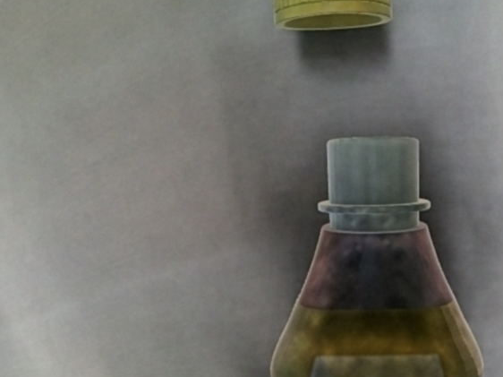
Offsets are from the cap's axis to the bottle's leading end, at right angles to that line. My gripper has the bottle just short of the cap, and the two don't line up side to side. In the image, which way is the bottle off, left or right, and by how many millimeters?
Right, 9.4 mm
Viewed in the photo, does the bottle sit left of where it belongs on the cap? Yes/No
No
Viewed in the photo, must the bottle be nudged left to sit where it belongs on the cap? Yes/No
Yes
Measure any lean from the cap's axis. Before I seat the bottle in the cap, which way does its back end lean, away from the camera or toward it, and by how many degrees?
Toward the camera, by 11 degrees.
